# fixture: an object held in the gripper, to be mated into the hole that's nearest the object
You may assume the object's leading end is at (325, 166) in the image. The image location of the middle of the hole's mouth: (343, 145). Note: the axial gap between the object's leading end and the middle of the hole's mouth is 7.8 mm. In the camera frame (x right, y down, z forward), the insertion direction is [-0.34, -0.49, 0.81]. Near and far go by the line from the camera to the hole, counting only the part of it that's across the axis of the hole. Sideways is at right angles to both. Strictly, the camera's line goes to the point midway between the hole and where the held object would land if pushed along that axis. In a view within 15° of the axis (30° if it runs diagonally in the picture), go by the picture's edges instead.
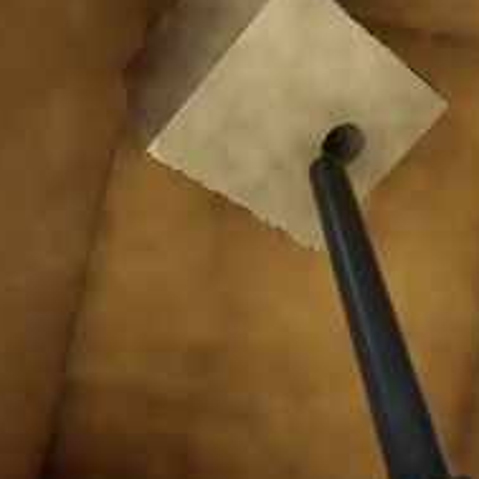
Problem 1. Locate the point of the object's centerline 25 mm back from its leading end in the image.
(344, 229)

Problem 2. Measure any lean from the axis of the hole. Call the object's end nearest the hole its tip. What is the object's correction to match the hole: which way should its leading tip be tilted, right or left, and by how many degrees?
Left, 11 degrees

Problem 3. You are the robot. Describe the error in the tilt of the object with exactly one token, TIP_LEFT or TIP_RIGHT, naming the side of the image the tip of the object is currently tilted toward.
TIP_RIGHT

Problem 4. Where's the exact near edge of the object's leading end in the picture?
(316, 154)

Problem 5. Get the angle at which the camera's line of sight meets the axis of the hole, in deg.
37 deg

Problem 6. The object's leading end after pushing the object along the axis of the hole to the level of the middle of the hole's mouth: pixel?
(315, 152)

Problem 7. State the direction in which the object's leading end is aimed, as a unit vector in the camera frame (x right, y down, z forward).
[-0.16, -0.57, 0.81]

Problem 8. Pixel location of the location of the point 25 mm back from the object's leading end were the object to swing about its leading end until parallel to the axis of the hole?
(364, 221)

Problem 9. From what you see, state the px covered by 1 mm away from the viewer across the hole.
3.0
